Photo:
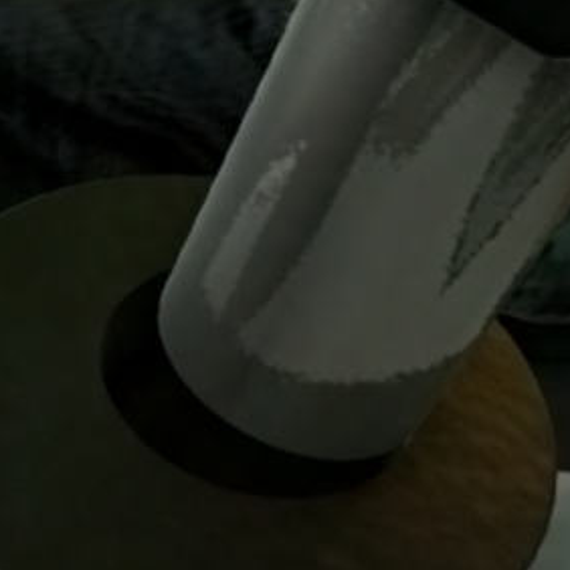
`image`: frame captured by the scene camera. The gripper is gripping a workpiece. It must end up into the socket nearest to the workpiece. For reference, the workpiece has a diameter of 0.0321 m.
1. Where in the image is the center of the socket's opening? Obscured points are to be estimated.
[270, 365]
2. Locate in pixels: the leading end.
[299, 349]
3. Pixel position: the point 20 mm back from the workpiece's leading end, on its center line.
[377, 215]
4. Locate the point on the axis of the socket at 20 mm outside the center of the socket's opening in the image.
[322, 232]
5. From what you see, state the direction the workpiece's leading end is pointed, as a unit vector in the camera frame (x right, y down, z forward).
[-0.50, 0.75, 0.44]
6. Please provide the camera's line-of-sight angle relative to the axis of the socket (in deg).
46
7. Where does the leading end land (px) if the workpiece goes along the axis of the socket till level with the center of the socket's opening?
[290, 372]
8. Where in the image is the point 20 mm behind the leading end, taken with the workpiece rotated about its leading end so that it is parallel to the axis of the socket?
[356, 212]
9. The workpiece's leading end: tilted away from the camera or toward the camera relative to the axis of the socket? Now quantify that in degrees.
4° toward
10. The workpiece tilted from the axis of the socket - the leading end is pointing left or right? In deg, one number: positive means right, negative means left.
-6
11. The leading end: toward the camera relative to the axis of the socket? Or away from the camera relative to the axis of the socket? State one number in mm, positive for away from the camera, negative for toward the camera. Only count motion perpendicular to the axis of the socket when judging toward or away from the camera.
-0.1
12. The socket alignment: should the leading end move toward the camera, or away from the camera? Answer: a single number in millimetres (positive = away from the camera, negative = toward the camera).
0.1
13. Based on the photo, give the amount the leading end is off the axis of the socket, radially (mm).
2.4
